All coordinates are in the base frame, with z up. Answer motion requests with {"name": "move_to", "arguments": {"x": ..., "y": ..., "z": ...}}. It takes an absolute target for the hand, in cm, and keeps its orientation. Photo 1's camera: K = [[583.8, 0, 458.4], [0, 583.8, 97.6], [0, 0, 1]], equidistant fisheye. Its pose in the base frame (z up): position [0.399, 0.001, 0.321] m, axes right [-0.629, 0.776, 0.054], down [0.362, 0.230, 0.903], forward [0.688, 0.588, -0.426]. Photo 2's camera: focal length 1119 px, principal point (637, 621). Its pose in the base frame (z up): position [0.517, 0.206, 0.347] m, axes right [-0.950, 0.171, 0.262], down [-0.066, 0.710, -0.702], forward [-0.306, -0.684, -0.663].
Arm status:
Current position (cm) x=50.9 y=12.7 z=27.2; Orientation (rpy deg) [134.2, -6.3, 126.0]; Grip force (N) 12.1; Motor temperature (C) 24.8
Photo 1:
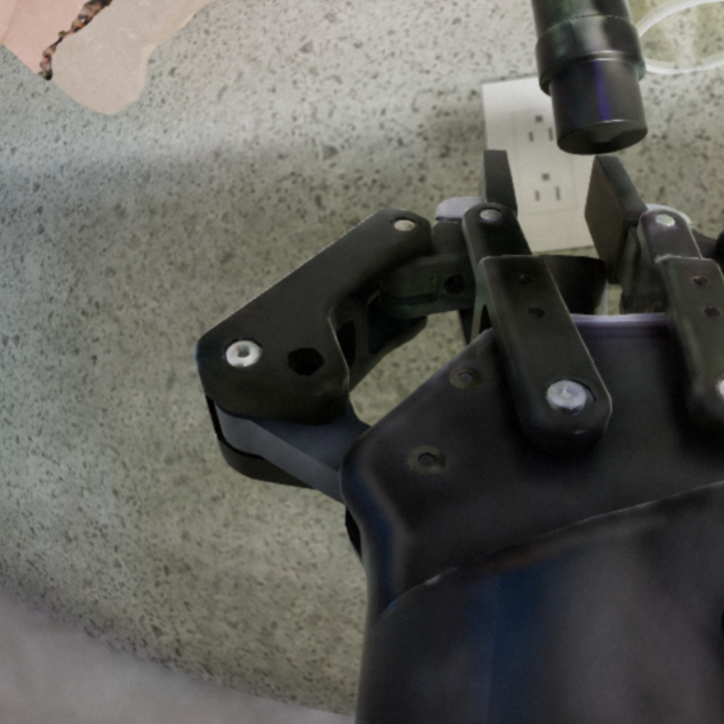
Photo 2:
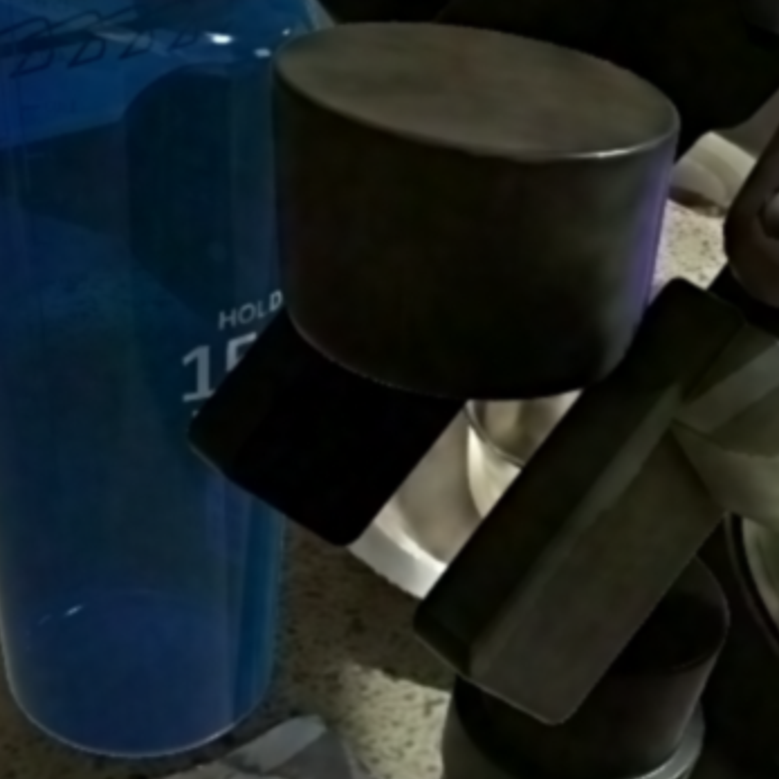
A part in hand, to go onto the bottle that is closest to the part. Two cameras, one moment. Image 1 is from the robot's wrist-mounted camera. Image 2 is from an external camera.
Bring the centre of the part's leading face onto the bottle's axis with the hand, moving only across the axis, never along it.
{"name": "move_to", "arguments": {"x": 48.8, "y": 12.8, "z": 27.2}}

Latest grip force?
12.1 N
